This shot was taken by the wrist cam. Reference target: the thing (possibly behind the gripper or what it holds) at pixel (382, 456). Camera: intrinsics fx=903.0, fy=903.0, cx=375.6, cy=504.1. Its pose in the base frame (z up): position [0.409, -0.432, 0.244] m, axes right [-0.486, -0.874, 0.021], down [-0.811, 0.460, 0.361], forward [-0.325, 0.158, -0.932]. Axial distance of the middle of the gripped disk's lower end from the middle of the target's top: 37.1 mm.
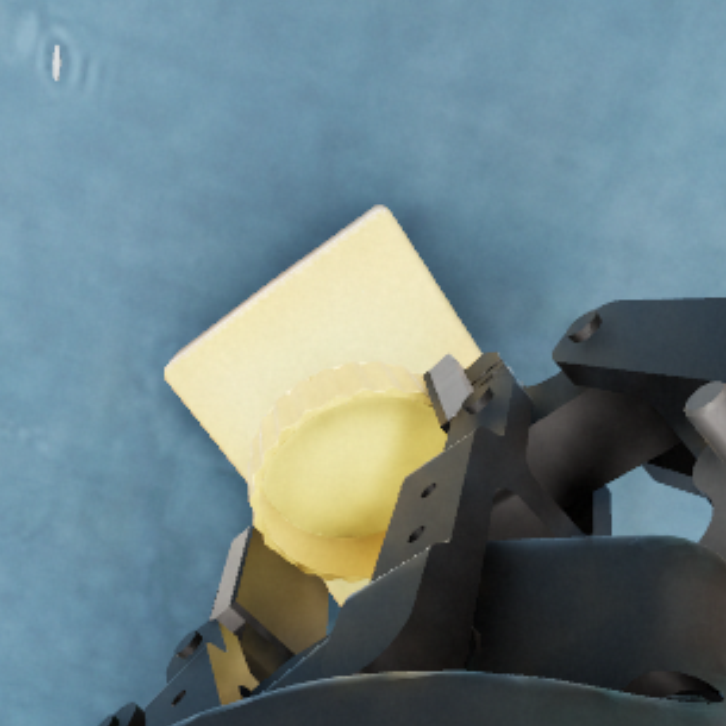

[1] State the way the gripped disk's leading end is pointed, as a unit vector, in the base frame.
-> [0.32, 0.05, -0.95]
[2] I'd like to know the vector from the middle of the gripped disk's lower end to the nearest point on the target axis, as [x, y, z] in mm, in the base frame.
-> [-14.0, 0.2, 0.0]
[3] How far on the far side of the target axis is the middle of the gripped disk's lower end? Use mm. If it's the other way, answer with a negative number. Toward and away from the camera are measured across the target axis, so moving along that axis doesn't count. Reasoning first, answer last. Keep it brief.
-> Leading end at [356, 456], target at [382, 456]
Gap along the axis ≈ 37.1 mm
Pushed straight on, it lands at [356, 409]
Its miss has a component of 48.4 px to the near side
Scale that way ≈ 3.83 px/mm
Offset = 48.4 / 3.83 = 12.6 mm
Answer: -12.6
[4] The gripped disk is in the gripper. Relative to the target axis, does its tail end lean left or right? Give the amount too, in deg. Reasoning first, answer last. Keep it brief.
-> Leading end at [356, 456]
10 mm back along its center line: [366, 482]
If it were straight, that would be at [356, 471]
The difference has a component of 9.3 px right
At about 4.99 px/mm, that's 9.3 / 4.99 = 1.9 mm
Its tail end leans asin(1.9 / 10) = 11° that way, so its leading end points left
Answer: 11° right
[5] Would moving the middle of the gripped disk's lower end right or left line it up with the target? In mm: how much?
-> 6.0 mm right
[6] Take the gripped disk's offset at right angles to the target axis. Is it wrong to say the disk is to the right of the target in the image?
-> Yes
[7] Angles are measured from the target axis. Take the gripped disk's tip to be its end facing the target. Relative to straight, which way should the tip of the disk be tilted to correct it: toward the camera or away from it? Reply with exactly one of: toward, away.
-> away
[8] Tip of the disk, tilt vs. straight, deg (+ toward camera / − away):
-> 16°
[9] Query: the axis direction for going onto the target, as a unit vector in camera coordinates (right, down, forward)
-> [-0.02, -0.36, 0.93]
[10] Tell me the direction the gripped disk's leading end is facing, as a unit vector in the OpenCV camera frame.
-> [-0.22, -0.58, 0.79]
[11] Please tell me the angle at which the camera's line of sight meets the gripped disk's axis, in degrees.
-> 35
